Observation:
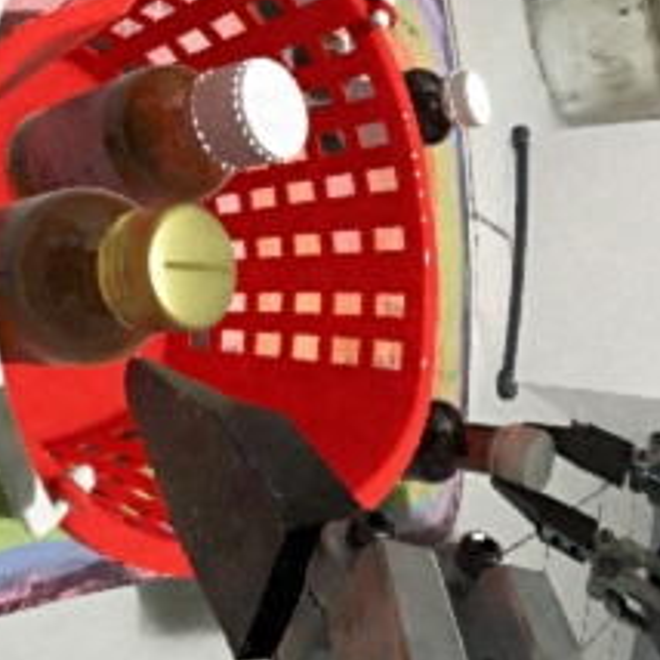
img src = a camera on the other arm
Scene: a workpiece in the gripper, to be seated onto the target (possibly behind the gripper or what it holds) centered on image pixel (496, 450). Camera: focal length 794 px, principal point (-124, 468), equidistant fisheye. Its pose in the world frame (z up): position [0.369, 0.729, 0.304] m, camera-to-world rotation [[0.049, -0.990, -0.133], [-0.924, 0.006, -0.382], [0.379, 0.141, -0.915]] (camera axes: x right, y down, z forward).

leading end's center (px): (505, 455)
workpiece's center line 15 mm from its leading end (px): (529, 462)
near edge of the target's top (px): (486, 449)
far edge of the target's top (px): (504, 452)
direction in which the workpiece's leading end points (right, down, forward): [-0.23, -0.22, 0.95]
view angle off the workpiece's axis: 59°
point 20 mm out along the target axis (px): (531, 456)
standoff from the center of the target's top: 5.9 mm
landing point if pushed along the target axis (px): (495, 454)

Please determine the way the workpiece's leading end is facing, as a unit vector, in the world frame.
[0.08, -0.15, -0.99]

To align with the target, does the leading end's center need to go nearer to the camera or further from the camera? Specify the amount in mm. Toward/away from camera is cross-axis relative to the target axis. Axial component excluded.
Can't tell exactly from this view: probably between 7.0 mm nearer and 11.0 mm further. I'd look again from closer, or from another side.

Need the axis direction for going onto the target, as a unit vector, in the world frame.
[0.00, 0.00, -1.00]

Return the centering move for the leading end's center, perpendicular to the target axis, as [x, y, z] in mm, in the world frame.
[1.6, -1.0, 0.0]

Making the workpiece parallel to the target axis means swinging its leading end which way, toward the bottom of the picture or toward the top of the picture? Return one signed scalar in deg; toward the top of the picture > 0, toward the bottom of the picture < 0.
-5

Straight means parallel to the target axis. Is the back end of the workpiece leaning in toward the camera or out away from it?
toward

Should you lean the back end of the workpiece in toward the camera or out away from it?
away
